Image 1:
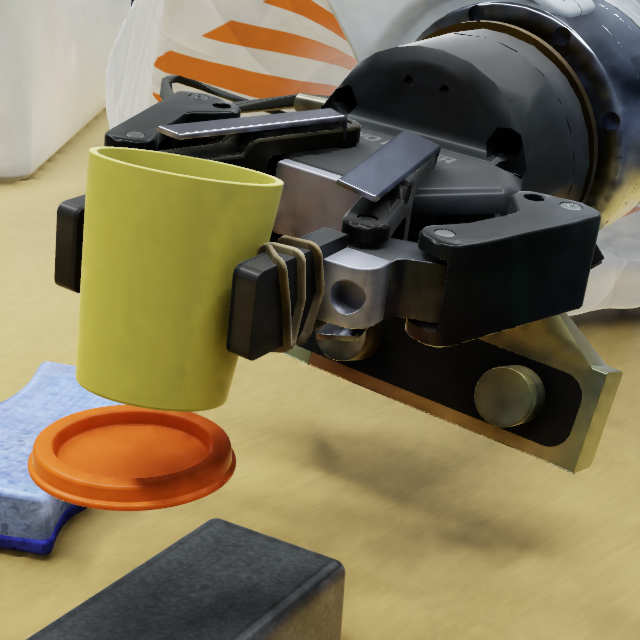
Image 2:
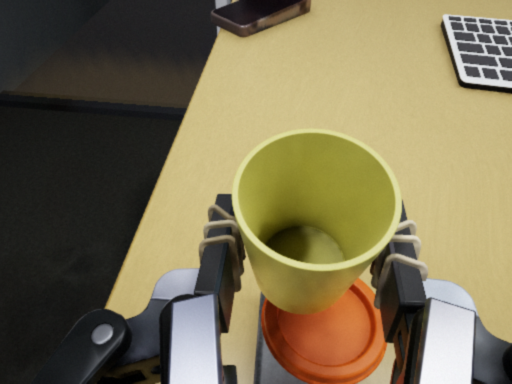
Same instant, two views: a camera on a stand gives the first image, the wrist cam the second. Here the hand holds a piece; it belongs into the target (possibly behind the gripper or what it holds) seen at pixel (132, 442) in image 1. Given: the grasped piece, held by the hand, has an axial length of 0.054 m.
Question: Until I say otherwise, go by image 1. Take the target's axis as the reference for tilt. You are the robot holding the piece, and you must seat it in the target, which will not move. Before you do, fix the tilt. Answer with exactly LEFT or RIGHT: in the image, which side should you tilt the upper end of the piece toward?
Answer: LEFT
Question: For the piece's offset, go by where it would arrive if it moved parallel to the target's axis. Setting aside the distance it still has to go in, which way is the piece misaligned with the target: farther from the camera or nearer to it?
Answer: Nearer
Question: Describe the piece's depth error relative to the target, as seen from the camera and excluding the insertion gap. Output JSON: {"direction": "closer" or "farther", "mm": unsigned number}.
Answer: {"direction": "closer", "mm": 14.0}
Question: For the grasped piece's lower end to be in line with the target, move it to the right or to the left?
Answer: left
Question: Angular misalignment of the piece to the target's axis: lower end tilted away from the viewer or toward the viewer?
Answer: toward
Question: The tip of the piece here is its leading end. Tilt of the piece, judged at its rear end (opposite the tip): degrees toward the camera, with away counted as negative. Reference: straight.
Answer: -7.7°
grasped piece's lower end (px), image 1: (151,389)
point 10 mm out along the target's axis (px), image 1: (132,405)
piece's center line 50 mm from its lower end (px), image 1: (184,181)
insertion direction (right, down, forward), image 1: [-0.05, 0.94, 0.34]
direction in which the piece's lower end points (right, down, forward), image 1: [-0.18, 0.96, 0.19]
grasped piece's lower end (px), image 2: (301,267)
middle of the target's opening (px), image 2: (325,315)
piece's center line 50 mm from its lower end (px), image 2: (314,198)
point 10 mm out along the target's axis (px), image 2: (329,303)
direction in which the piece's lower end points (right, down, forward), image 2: [0.03, 0.55, 0.84]
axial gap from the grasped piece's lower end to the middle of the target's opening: 20.5 mm
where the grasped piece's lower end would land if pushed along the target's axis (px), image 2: (296,294)
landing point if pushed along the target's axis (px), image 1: (150,467)
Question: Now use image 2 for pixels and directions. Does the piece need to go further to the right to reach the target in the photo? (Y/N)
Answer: Y
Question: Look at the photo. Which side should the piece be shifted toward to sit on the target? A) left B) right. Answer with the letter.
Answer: B
